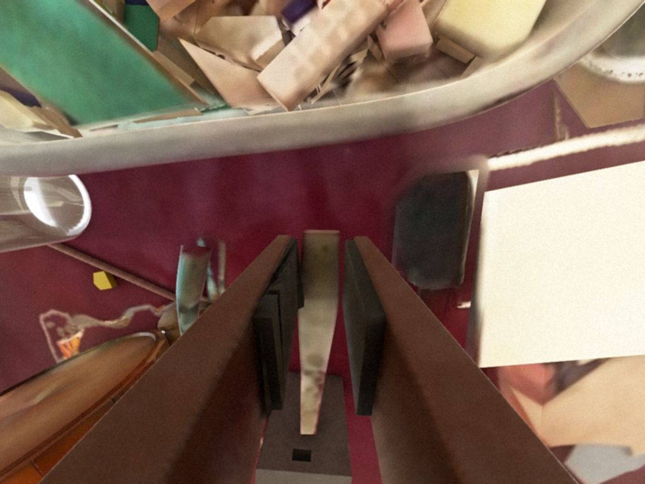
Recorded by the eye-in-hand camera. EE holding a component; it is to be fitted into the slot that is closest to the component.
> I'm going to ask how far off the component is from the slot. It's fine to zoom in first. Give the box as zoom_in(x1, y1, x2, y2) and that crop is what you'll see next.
zoom_in(250, 370, 360, 480)
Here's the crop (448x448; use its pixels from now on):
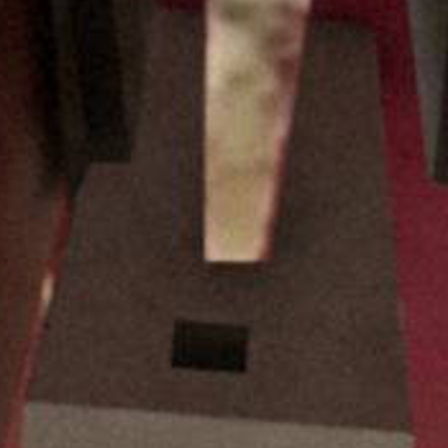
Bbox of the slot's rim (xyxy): [168, 319, 250, 374]
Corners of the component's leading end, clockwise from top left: [207, 225], [270, 227], [269, 262], [204, 260]
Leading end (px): [238, 243]
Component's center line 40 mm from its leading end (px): [250, 45]
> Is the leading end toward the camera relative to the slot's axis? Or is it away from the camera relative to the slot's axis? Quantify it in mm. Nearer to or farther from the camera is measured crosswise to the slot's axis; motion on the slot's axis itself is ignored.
Away, 2.8 mm
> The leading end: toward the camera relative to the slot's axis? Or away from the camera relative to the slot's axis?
Away
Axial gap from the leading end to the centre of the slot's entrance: 14.4 mm
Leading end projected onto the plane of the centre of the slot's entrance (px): [230, 321]
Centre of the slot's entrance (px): [210, 346]
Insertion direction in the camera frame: [-0.09, 0.97, 0.21]
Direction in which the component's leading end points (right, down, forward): [-0.06, 0.94, 0.35]
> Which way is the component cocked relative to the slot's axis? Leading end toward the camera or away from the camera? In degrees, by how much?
Away, 8.2°
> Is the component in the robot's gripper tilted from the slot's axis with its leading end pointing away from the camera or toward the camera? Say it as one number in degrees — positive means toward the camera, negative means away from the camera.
-8.2
